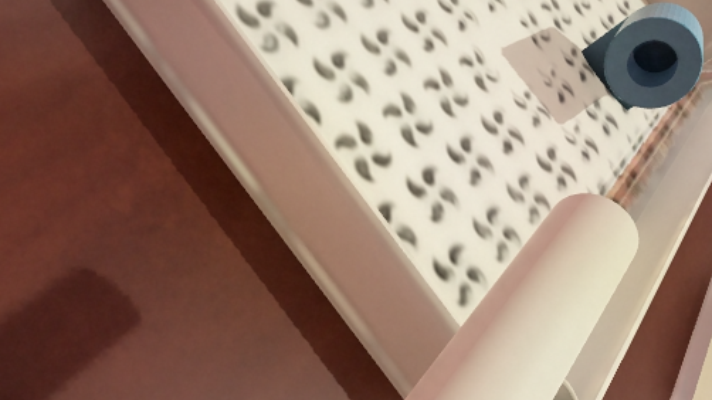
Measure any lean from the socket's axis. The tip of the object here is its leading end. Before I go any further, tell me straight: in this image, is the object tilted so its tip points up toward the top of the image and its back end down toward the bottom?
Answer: Yes

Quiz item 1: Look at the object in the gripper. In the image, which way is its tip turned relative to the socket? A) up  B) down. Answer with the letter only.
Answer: A

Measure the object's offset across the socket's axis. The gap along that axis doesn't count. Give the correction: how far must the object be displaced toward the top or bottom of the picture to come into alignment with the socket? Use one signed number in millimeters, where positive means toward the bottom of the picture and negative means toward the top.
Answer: +3 mm

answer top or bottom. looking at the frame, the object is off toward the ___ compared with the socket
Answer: top

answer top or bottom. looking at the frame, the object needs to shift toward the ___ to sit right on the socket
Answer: bottom

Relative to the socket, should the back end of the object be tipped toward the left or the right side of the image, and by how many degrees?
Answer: Toward the right side, 10 degrees

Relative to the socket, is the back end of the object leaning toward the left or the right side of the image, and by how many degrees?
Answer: Toward the left side, 10 degrees

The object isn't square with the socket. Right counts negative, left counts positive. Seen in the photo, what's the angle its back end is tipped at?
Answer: 10°
